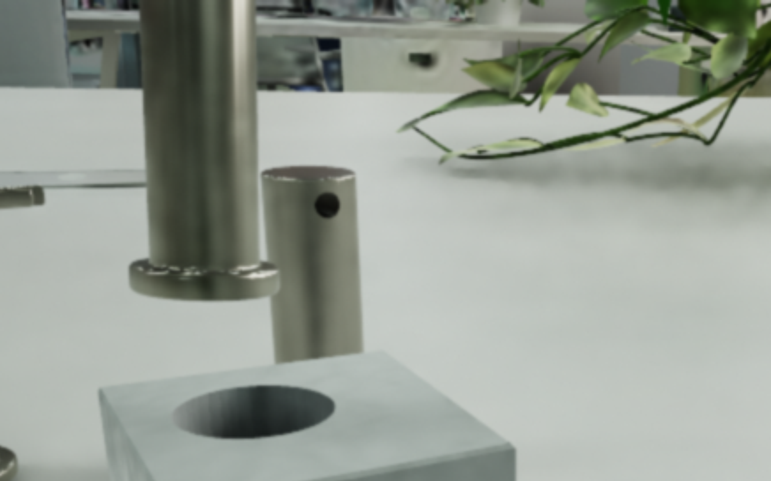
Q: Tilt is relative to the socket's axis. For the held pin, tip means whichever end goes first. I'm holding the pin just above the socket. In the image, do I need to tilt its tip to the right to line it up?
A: Yes
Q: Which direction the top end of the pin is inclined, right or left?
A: It is inclined to the right.
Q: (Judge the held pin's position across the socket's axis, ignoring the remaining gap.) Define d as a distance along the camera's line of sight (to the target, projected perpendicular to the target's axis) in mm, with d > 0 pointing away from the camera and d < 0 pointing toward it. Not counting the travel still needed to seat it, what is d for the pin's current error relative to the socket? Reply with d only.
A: -1
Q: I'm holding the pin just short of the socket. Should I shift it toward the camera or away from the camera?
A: I should shift it away from the camera.
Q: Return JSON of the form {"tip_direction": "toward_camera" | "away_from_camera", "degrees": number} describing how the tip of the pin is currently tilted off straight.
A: {"tip_direction": "toward_camera", "degrees": 5}
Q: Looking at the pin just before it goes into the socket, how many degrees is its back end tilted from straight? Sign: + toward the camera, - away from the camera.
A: -5°
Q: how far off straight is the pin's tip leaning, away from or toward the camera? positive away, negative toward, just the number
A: -5°
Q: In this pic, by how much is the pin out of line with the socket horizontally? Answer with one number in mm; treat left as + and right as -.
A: +5 mm
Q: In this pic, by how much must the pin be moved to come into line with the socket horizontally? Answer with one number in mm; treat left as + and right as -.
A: -5 mm
